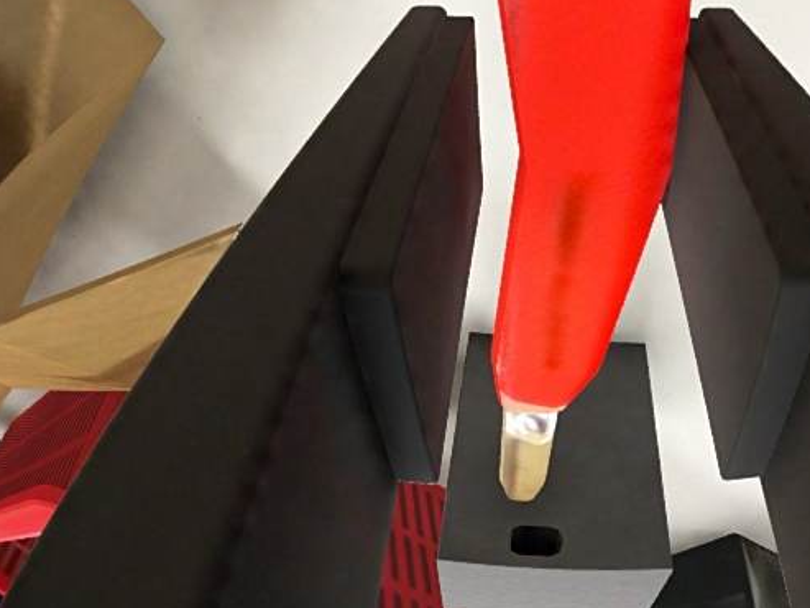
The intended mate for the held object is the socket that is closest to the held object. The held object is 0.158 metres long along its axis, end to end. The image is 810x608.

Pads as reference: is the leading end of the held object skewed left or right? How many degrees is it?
Left, 4°
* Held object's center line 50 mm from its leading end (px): [530, 367]
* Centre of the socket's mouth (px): [535, 540]
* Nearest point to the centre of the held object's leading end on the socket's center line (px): [540, 509]
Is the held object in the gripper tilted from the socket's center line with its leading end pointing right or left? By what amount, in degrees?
0°
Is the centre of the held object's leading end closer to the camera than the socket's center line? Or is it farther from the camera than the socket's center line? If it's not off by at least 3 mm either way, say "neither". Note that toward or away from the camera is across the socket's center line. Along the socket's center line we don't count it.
Farther
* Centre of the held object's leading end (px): [520, 492]
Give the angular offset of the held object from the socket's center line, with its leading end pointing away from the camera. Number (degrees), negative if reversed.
5
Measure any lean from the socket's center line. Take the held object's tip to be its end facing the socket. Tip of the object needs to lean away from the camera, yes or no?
No
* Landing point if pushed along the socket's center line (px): [517, 524]
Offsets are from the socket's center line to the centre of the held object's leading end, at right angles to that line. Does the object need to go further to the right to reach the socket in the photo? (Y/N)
Y
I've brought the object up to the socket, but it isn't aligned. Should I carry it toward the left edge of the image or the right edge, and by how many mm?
The right edge, 4.5 mm
